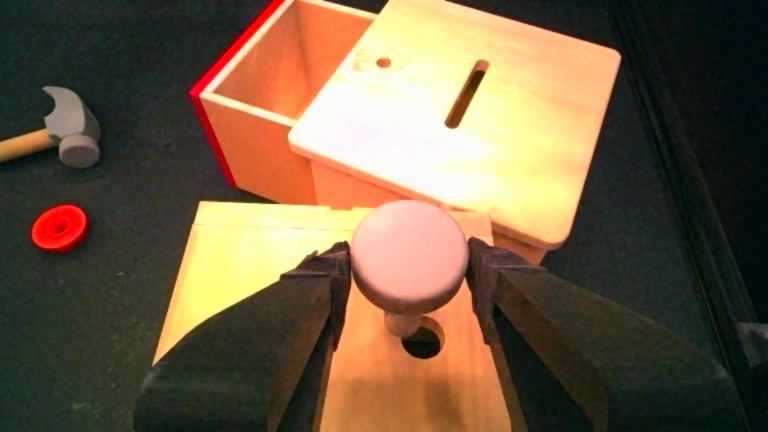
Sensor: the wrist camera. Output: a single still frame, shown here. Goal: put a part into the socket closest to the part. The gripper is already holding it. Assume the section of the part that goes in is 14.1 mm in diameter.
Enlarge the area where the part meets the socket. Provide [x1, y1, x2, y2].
[330, 250, 480, 400]
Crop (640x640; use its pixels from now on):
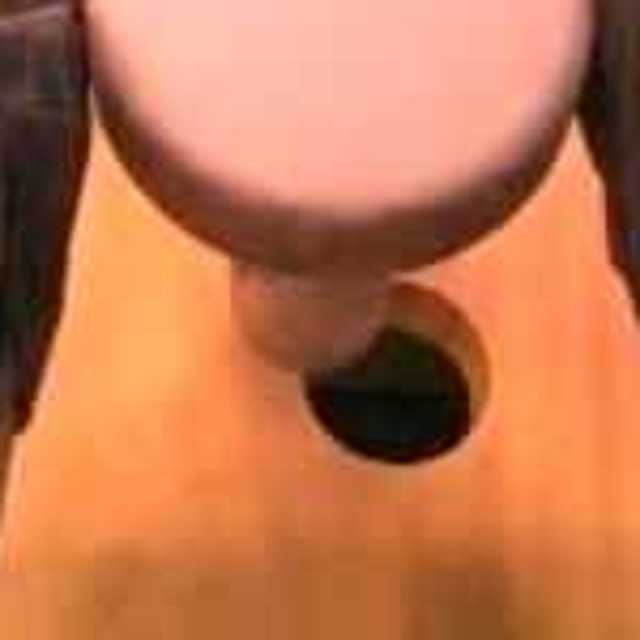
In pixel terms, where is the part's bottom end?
[307, 299]
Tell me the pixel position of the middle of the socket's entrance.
[396, 370]
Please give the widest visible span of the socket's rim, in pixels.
192 px
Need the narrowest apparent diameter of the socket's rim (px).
180 px
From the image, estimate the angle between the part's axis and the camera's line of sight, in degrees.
22 deg
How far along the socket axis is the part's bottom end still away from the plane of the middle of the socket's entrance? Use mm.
1 mm
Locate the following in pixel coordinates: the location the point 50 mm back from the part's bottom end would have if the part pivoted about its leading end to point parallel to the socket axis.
[344, 33]
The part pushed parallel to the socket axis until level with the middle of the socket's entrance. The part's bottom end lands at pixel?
[307, 302]
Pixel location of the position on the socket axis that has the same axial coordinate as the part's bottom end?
[397, 367]
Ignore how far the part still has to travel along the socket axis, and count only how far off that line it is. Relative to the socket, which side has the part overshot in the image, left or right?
Left
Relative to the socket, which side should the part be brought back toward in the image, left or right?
Right
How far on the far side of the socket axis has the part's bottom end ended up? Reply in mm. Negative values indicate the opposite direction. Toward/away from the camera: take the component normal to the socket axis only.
4
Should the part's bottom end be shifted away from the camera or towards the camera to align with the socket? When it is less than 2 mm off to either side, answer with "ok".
Towards
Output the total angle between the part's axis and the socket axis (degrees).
1 deg
